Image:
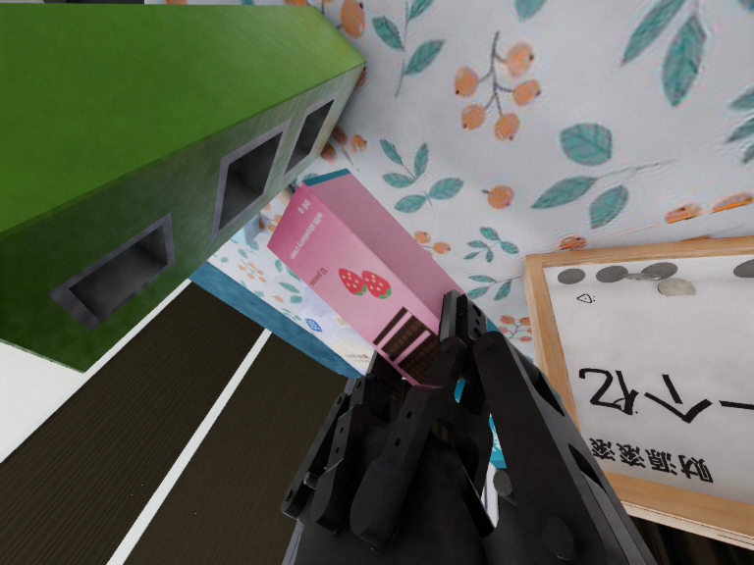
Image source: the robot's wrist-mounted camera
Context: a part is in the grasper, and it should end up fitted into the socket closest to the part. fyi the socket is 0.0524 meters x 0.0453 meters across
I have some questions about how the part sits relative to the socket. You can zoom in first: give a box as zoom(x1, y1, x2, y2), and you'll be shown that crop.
zoom(140, 0, 510, 370)
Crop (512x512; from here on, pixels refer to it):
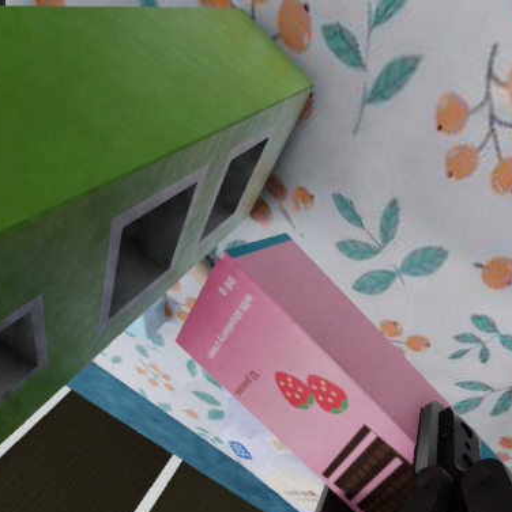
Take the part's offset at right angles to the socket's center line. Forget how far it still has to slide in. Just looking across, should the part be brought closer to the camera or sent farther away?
farther away
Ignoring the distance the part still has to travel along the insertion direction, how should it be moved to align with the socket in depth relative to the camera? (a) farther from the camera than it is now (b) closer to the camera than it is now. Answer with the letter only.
a
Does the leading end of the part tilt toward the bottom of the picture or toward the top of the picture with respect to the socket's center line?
up
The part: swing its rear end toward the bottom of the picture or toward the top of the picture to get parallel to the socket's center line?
up
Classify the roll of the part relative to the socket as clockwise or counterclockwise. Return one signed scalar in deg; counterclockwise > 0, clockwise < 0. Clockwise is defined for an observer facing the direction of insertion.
-8
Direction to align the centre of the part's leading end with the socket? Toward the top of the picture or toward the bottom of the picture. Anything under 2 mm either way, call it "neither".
down
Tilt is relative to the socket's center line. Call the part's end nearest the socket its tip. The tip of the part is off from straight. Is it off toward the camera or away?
away
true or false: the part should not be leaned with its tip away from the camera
true
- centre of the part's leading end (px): [229, 285]
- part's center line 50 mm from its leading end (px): [312, 368]
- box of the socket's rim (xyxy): [107, 180, 198, 320]
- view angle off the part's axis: 72°
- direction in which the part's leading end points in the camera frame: [-0.70, -0.70, -0.11]
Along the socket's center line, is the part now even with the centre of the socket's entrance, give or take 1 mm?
no
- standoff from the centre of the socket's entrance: 32.0 mm
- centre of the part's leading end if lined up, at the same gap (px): [219, 302]
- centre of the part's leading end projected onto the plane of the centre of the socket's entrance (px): [159, 233]
